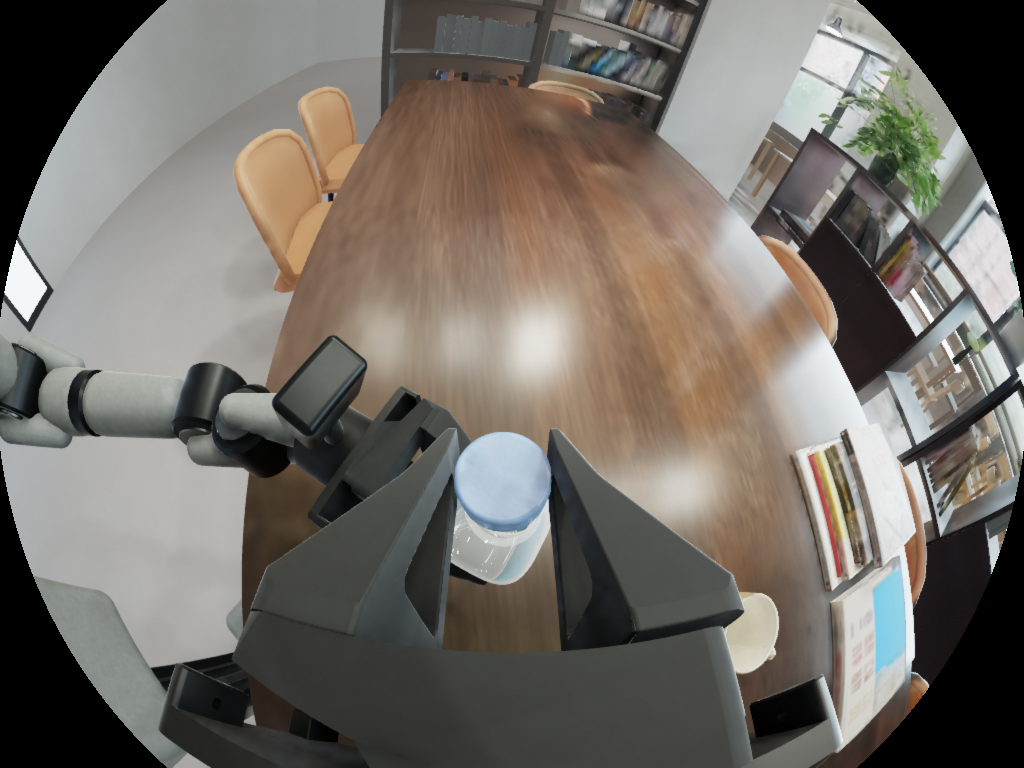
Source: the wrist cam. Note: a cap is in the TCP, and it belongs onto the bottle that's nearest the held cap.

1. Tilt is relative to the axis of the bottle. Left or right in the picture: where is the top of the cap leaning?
Left
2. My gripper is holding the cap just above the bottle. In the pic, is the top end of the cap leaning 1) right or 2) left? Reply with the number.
2
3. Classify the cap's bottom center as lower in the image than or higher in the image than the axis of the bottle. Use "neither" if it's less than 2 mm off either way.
neither
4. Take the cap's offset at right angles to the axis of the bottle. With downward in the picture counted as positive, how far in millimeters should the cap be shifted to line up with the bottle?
+1.6 mm
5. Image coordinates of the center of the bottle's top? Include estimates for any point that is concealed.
(510, 499)
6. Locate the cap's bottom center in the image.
(503, 488)
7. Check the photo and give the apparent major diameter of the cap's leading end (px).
89 px
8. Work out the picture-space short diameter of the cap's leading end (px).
85 px
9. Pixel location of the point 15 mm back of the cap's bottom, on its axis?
(502, 476)
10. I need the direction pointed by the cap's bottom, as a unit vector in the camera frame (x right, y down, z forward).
[-0.01, 0.51, 0.86]
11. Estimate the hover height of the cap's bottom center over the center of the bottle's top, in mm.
10.4 mm
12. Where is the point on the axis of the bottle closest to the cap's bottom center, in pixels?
(515, 493)
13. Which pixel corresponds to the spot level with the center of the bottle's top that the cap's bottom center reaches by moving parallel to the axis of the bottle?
(499, 495)
